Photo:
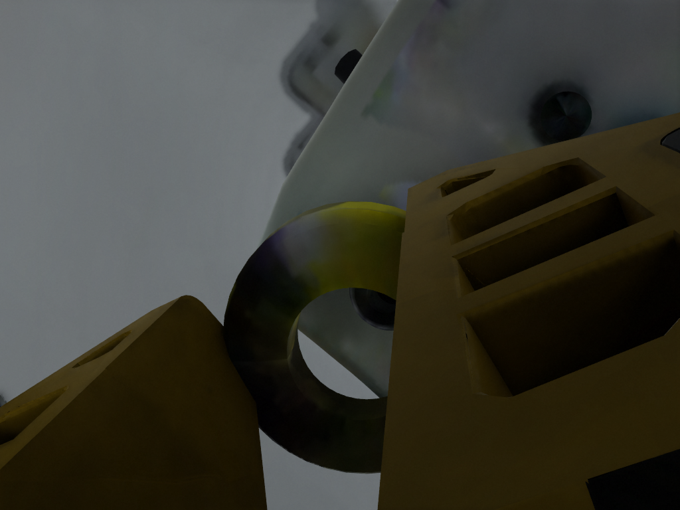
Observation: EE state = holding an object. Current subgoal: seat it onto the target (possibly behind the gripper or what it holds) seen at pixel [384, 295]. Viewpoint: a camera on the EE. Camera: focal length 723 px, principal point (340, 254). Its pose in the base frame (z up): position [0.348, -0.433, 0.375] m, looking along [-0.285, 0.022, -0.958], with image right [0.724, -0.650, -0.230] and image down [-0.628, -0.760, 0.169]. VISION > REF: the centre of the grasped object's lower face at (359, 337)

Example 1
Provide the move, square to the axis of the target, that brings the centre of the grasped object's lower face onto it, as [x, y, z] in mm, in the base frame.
[2.0, 1.2, 0.0]
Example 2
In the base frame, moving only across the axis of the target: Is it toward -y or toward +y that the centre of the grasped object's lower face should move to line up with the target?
+y
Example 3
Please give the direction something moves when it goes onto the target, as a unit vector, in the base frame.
[0.00, 0.00, -1.00]
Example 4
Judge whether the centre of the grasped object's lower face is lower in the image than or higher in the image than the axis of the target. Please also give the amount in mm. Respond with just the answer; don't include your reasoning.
2.2 mm lower
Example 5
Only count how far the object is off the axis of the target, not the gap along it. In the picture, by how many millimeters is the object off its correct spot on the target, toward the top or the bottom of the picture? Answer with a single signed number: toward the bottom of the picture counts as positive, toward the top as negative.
+2.2 mm
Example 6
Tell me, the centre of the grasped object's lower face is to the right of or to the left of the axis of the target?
Left
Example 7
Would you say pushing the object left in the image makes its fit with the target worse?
Yes
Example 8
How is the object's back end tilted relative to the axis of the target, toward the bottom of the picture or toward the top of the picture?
Down
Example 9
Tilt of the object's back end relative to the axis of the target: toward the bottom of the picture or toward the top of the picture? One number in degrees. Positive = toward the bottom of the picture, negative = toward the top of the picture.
+9
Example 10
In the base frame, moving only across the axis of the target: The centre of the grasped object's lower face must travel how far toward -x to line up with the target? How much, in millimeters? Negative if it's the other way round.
-2.0
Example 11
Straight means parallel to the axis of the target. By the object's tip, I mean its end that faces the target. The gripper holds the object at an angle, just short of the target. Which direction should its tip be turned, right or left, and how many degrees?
Right, 5 degrees
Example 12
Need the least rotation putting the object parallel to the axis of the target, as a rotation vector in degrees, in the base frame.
[-10, 2, 0]
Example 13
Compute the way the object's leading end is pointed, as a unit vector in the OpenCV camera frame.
[0.14, -0.32, 0.94]
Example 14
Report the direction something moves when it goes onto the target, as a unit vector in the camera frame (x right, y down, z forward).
[0.23, -0.17, 0.96]
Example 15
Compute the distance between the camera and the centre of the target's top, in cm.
11.0 cm
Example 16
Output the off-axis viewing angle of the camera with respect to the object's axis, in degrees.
26
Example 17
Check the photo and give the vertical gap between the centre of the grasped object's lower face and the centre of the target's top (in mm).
15.3
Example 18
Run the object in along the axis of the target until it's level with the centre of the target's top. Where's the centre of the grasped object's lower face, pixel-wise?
(380, 309)
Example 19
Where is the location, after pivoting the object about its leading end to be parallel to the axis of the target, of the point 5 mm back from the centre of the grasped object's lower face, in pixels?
(351, 348)
